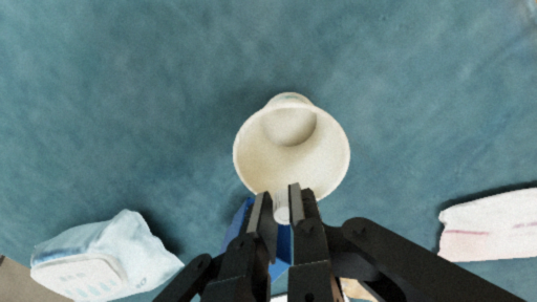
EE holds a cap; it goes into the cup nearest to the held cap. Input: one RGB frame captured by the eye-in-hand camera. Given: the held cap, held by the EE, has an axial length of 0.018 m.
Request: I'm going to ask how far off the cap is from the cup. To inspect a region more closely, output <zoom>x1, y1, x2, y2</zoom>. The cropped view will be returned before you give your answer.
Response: <zoom>140, 60, 370, 290</zoom>
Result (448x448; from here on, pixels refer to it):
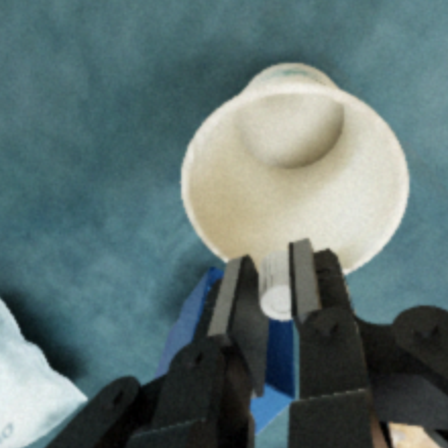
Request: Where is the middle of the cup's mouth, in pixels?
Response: (291, 196)
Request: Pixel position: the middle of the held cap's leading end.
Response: (281, 267)
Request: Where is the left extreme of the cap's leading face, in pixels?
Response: (259, 268)
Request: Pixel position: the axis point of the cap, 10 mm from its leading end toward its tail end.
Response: (282, 286)
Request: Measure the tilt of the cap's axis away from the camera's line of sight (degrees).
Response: 37.6
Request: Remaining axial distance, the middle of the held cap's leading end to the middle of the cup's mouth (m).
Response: 0.0030 m
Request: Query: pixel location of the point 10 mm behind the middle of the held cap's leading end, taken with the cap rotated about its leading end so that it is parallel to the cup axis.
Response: (281, 287)
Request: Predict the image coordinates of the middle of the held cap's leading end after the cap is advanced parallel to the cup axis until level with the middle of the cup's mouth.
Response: (281, 262)
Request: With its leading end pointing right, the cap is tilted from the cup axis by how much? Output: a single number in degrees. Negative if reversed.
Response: -1.6
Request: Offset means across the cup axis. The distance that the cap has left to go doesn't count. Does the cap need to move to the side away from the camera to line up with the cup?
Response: No
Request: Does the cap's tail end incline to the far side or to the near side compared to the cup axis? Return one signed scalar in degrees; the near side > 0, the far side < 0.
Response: 0.4
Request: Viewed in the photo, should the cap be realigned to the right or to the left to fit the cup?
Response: Right
